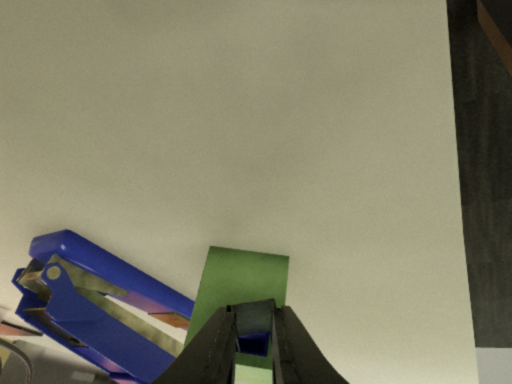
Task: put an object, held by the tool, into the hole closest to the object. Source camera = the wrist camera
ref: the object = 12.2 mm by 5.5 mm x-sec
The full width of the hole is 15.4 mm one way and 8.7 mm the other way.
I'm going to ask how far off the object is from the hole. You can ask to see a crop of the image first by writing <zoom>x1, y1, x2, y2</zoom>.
<zoom>200, 244, 340, 384</zoom>
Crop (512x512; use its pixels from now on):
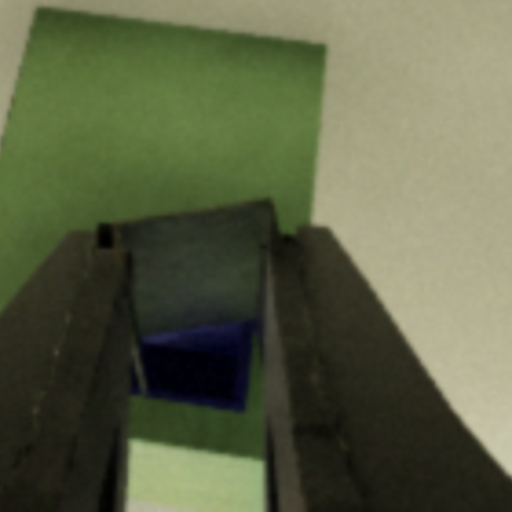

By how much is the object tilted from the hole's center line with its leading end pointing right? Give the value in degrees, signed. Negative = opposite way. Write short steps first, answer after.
Leading end at [201, 353]
30 mm back along its center line: [198, 261]
If it were straight, that would be at [200, 258]
The difference has a component of 2.1 px left
At about 13.11 px/mm, that's 2.1 / 13.11 = 0.2 mm
Its rear end leans asin(0.2 / 30) = 0° that way
Final answer: 0

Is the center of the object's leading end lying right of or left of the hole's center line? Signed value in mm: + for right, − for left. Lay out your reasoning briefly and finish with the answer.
Leading end at [201, 353], hole at [161, 342]
Gap along the axis ≈ 3.3 mm
Pushed straight in, it lands at [201, 361]
Its miss has a component of 39.9 px right
Scale that way ≈ 10.06 px/mm
Offset = 39.9 / 10.06 = 4.0 mm
Final answer: 4.0

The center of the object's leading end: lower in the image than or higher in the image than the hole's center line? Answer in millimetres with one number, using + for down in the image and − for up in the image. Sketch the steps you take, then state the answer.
Leading end at [201, 353], hole at [161, 342]
Gap along the axis ≈ 3.3 mm
Pushed straight in, it lands at [201, 361]
Its miss has a component of 18.6 px down in the image
Scale that way ≈ 10.82 px/mm
Offset = 18.6 / 10.82 = 1.7 mm
Final answer: 1.7

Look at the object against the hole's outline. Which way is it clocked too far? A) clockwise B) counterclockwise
B

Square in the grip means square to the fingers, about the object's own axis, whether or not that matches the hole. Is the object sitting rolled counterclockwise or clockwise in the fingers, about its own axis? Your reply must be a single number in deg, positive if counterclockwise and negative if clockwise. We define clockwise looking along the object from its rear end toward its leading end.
10

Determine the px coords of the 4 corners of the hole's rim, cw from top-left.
[94, 286], [243, 309], [232, 402], [76, 377]

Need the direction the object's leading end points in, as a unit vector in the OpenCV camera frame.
[0.01, 0.60, 0.80]
